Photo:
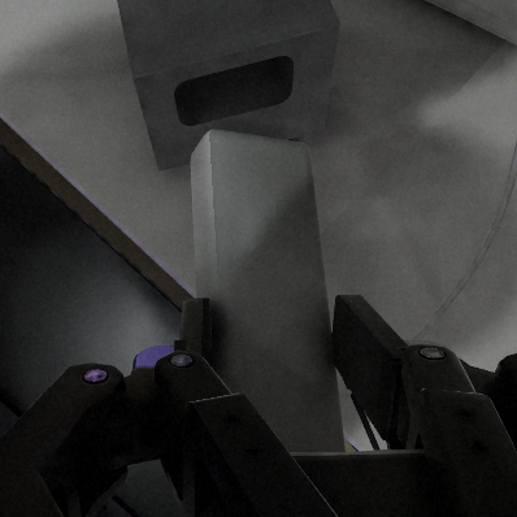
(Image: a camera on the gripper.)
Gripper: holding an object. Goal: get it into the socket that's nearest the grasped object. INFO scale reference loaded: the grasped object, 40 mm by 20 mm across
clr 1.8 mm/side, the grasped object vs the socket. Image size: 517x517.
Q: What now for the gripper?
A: Tilt the object's rear end 10° to the right and 5° nearer to the camera, pivoting on its leading end. Twist it 25° anticlockwise, as seen from its rear end. Then slide it straight in.

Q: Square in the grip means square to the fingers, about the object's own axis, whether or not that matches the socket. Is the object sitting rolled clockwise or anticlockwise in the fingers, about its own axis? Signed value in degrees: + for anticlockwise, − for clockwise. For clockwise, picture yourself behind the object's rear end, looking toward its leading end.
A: -18

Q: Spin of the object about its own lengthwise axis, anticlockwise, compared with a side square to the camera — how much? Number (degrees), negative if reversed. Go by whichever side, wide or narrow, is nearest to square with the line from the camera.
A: -28

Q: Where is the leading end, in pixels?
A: (249, 145)

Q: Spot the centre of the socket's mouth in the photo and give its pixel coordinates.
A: (234, 92)

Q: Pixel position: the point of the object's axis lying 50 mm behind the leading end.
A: (260, 281)

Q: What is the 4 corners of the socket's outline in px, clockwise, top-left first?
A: (171, 84), (294, 52), (291, 101), (180, 128)

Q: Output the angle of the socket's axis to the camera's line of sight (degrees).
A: 48°

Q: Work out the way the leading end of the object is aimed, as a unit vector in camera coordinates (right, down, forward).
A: [-0.03, -0.96, 0.28]

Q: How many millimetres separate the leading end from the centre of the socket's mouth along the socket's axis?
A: 25 mm

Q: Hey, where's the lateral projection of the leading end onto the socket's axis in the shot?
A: (250, 146)

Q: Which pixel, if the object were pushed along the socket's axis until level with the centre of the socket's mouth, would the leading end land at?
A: (233, 92)
